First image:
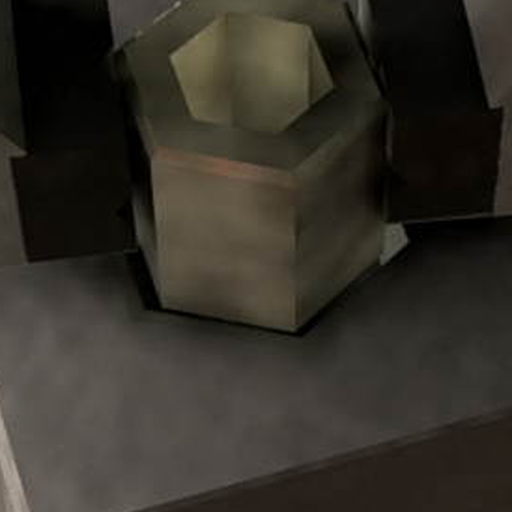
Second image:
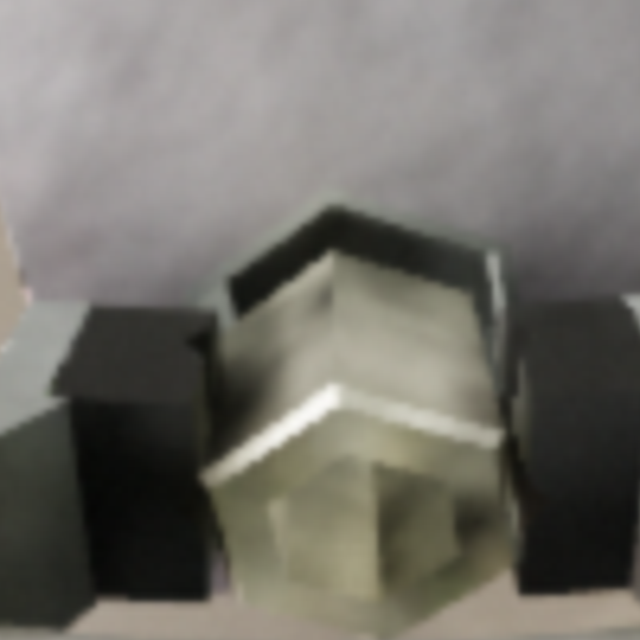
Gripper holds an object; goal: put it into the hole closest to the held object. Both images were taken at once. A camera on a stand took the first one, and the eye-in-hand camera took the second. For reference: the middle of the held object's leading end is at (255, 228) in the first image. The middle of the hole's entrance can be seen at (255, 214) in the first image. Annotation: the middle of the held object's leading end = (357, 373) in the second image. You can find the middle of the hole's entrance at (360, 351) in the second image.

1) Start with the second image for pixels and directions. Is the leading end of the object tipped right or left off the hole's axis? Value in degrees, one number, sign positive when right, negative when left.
-1

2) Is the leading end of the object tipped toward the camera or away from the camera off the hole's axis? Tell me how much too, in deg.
away, 1°

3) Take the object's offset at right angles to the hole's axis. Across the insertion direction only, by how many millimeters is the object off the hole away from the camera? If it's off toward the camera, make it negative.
+1.9 mm

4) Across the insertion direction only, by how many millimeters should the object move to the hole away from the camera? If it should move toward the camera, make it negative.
-1.9 mm

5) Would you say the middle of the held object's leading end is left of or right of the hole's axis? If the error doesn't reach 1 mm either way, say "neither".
neither
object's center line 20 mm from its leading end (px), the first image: (252, 86)
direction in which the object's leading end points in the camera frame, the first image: [-0.09, 0.54, 0.83]
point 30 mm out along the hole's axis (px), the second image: (368, 589)
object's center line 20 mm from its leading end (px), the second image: (364, 515)
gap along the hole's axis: 0.6 mm
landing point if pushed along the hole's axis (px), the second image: (357, 369)
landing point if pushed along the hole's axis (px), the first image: (255, 231)
